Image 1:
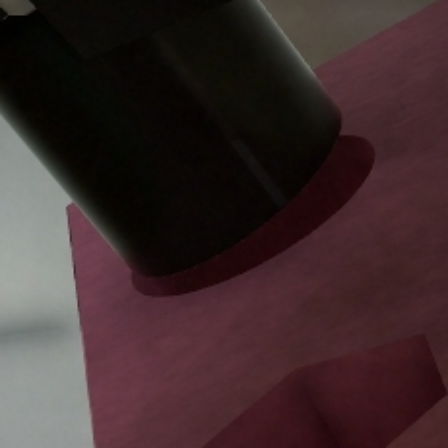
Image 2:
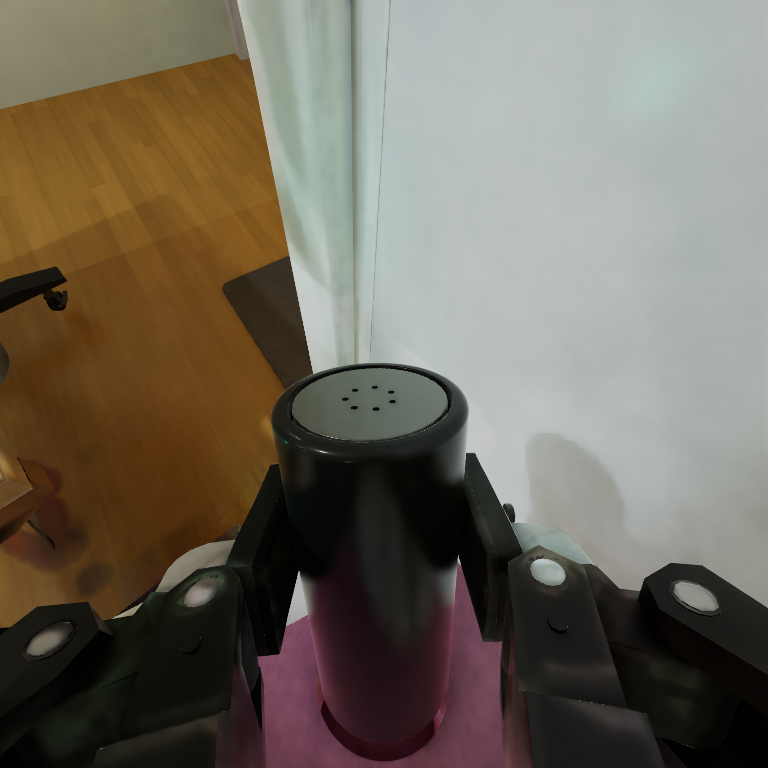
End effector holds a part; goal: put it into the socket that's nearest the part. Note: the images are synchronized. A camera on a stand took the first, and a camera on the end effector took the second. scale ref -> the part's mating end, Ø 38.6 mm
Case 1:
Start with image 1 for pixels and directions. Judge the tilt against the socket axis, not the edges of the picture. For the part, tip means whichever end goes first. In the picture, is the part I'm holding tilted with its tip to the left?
No

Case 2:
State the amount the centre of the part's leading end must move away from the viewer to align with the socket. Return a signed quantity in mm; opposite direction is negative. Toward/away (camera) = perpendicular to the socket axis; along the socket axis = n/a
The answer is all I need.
-0.5

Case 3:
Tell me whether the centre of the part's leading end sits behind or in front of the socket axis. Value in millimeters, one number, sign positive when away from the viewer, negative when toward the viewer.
0.5

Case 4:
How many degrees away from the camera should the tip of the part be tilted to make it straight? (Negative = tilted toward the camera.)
-2°
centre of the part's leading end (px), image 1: (234, 188)
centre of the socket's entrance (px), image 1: (252, 214)
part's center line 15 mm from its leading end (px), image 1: (172, 110)
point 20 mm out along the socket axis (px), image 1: (184, 99)
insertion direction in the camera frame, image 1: [0.49, 0.80, 0.35]
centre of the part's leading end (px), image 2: (384, 666)
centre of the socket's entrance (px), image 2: (382, 675)
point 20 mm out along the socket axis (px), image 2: (387, 639)
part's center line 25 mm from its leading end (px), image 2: (381, 610)
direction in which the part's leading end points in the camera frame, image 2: [0.03, 0.90, 0.42]
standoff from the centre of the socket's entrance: 4.6 mm
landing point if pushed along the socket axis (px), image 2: (383, 674)
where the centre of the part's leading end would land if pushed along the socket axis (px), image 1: (250, 214)

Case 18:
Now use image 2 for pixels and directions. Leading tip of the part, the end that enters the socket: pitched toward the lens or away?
Toward the lens
